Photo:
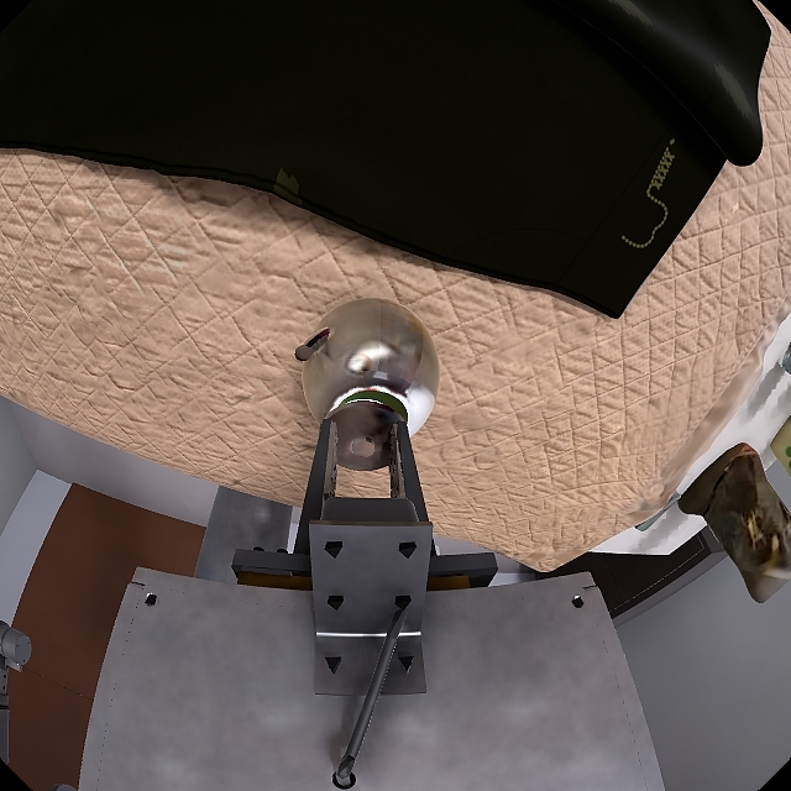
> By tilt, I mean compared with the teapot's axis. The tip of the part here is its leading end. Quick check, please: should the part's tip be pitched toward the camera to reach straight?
Yes
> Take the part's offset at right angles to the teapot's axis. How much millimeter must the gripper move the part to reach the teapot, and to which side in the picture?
4.0 mm to the right
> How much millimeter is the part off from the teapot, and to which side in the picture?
4.0 mm to the left
